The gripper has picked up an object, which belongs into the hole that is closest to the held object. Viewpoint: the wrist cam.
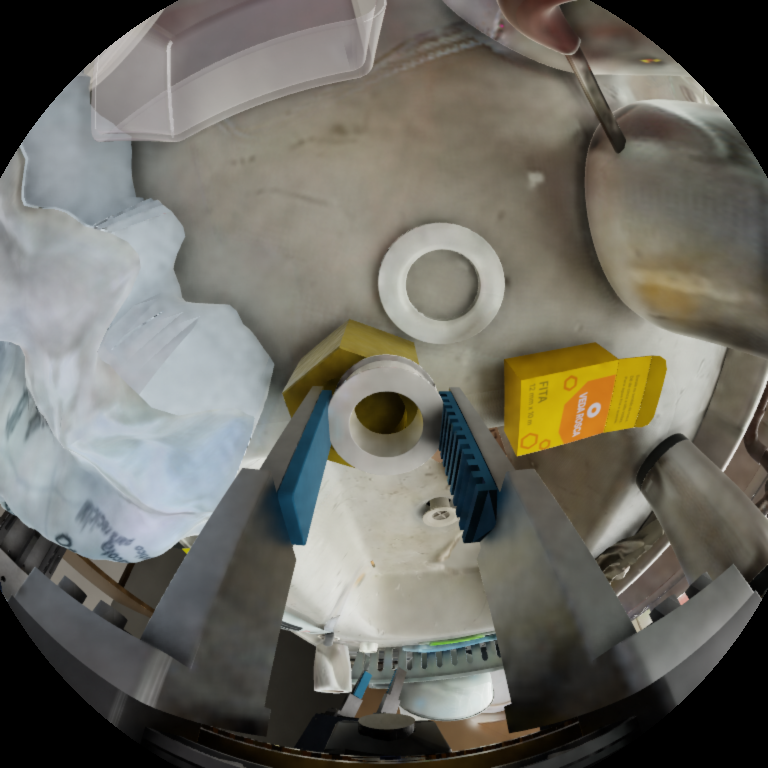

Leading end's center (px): [386, 405]
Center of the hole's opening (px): [356, 419]
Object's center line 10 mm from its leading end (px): [386, 418]
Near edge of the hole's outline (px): [358, 374]
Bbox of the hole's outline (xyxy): [307, 375, 406, 455]
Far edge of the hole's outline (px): [355, 455]
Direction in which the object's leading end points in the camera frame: [0.00, -0.33, 0.95]
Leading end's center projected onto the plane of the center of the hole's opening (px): [386, 399]
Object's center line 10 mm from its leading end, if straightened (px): [386, 423]
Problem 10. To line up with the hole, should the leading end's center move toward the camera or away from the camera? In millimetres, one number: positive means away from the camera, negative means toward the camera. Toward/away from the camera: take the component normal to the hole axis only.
+9.6
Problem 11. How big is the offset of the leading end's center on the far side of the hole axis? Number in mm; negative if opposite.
-9.6
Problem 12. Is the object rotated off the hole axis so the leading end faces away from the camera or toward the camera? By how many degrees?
11 deg away
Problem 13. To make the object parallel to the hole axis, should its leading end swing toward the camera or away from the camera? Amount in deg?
11 deg toward
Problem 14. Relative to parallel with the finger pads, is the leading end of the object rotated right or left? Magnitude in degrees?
0 deg
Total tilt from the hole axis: 11 deg
